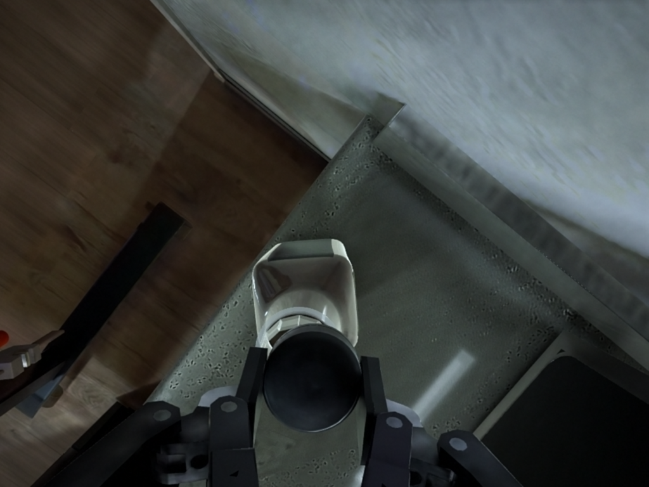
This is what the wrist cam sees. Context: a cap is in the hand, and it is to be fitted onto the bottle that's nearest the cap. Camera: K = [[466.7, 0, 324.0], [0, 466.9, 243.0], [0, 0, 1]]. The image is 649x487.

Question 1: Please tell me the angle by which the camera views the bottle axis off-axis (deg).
20.5
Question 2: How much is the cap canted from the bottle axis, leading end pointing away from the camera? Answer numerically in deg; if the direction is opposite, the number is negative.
+5.4
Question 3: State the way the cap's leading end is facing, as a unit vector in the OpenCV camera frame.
[-0.02, -0.01, 1.00]
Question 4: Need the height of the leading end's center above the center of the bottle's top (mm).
3
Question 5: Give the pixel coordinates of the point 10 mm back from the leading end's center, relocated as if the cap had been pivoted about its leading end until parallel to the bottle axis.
x=312, y=379
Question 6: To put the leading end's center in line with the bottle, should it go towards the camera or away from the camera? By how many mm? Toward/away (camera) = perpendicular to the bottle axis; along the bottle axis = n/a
1 mm towards
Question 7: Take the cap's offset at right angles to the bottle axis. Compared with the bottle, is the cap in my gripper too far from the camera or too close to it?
It's too far from the camera.
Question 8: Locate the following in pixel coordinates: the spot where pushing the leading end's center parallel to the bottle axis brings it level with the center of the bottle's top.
x=312, y=367
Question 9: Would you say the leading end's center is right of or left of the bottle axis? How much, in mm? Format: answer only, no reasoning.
7 mm right
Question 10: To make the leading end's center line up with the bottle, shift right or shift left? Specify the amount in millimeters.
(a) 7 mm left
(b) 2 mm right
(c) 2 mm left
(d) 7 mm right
a
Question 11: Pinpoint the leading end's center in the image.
x=312, y=370
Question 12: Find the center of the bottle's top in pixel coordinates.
x=297, y=363
